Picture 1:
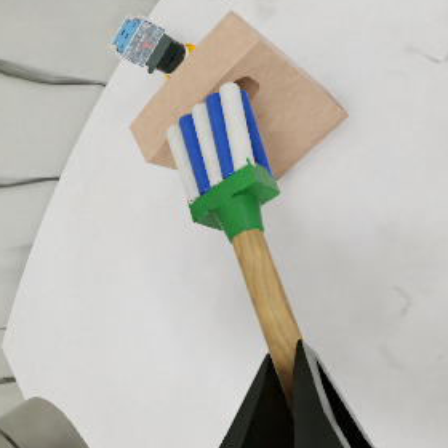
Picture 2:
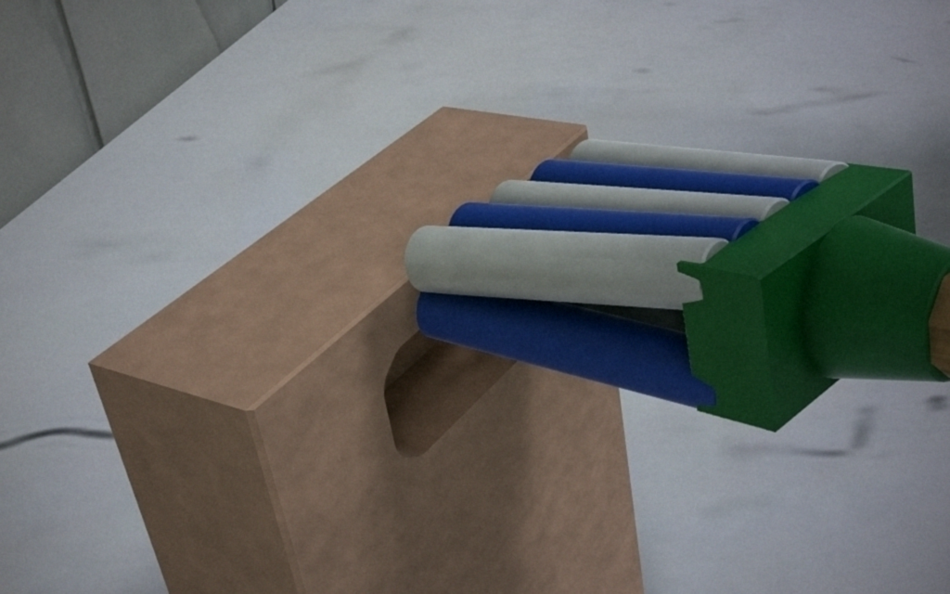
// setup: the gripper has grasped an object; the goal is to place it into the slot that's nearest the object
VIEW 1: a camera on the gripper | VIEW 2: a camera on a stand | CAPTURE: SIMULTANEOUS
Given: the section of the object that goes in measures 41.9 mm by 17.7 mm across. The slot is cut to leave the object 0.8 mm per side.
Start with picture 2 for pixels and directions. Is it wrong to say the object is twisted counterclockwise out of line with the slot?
Yes

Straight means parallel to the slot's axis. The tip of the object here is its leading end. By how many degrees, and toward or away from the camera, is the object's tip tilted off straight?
11 degrees, away from the camera.

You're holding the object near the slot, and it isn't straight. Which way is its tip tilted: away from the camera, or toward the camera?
away

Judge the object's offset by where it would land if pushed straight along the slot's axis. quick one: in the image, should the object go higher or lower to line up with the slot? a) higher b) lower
b

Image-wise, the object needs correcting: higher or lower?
Lower

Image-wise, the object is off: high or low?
High

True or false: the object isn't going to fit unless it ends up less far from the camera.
False
